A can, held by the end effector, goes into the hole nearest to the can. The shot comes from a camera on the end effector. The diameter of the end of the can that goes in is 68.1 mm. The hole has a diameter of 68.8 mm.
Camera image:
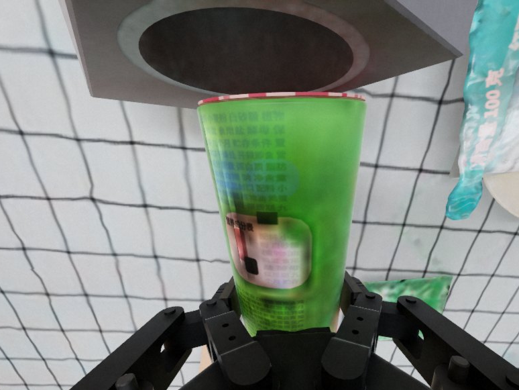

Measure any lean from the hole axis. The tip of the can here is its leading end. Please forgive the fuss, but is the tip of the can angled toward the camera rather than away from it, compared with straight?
Yes
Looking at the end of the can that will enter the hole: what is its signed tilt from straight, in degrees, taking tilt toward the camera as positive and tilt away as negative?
7°
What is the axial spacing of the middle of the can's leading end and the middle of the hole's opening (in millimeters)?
7.6 mm
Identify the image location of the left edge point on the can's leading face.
(200, 104)
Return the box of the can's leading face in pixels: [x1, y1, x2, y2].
[197, 91, 366, 108]
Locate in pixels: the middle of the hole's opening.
(254, 70)
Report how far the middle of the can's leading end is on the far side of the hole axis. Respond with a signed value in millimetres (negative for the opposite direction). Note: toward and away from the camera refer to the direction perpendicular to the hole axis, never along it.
9.0
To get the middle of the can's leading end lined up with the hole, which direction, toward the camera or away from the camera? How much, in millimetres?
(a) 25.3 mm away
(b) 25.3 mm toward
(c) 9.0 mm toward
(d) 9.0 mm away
c
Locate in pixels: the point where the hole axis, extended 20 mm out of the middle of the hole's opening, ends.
(258, 134)
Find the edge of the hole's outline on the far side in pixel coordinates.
(259, 96)
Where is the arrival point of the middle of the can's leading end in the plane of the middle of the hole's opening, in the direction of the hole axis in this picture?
(282, 79)
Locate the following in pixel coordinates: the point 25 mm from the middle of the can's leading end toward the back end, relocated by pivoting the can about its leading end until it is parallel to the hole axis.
(284, 168)
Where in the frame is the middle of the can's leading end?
(283, 102)
